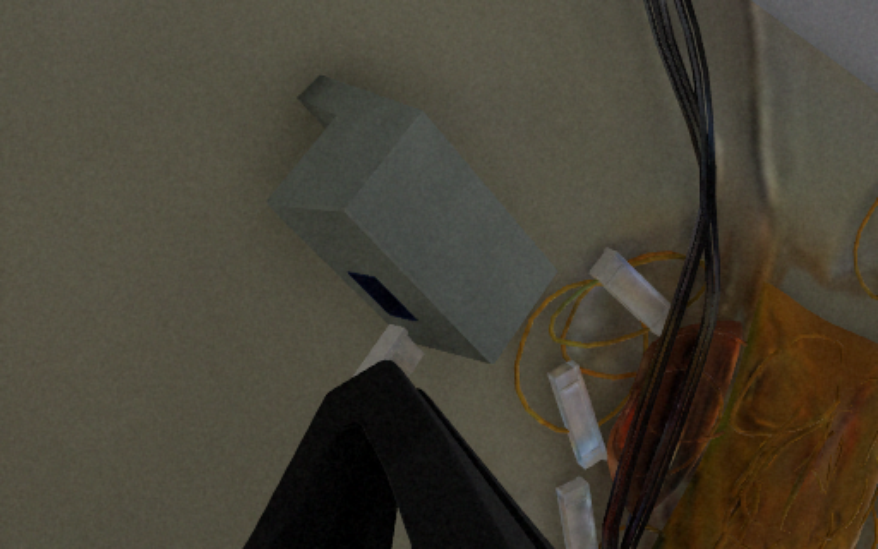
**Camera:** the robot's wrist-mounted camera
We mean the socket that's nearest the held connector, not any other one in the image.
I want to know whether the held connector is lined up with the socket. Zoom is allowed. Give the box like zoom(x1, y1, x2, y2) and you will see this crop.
zoom(260, 170, 520, 430)
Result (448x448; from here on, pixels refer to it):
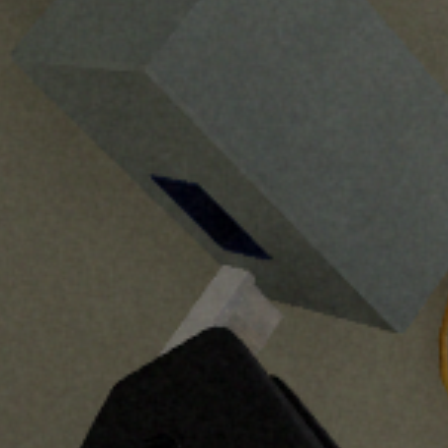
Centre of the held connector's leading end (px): (256, 287)
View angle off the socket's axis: 75 degrees
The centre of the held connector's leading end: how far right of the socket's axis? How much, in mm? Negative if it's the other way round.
+8.4
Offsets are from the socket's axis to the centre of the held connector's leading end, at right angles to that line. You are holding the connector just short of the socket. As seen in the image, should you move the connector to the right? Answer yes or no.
No
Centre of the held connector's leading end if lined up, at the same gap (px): (185, 252)
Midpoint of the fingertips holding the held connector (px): (201, 384)
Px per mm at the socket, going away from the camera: 2.4
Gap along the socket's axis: 4.8 mm
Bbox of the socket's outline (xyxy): [152, 177, 271, 258]
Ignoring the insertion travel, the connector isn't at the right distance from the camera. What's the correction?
Move it farther from the camera.
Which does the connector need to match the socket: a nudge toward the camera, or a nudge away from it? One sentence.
It needs a nudge away from the camera.
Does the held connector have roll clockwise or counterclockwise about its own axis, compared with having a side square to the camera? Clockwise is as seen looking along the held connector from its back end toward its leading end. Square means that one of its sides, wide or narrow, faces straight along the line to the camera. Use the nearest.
Clockwise
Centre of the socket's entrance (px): (211, 218)
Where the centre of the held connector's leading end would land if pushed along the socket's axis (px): (282, 252)
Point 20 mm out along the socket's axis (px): (102, 363)
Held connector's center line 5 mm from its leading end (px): (230, 325)
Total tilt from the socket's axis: 1 degree
